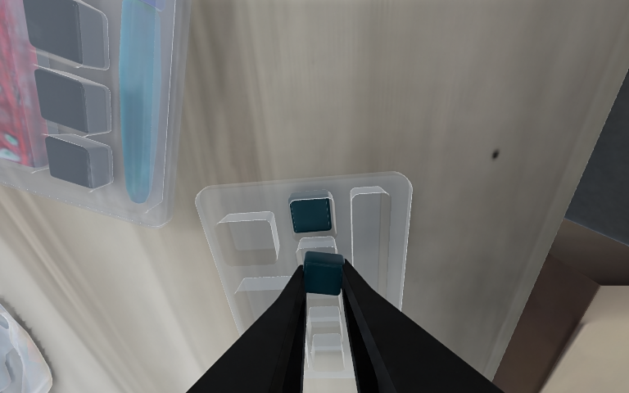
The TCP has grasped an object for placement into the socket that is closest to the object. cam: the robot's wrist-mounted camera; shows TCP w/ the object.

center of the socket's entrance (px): [317, 265]
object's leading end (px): [322, 266]
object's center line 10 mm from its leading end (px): [322, 280]
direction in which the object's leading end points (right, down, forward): [0.03, -0.34, 0.94]

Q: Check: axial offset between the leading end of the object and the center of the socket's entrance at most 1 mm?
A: yes
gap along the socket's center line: 0.7 mm
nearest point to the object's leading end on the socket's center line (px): [317, 266]

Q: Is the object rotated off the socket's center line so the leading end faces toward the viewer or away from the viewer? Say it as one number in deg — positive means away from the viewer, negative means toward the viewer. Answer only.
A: 2.4

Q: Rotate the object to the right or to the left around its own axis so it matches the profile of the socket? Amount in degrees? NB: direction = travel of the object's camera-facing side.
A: 10.6 degrees left

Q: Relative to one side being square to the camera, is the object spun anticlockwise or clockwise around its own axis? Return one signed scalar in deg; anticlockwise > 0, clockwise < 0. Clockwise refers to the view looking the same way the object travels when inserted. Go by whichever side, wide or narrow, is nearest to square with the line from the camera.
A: -6.7

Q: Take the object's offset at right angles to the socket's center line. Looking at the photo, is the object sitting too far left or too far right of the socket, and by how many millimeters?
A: Too far right, 2.5 mm

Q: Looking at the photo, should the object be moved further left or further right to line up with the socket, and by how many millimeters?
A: Further left, 2.5 mm
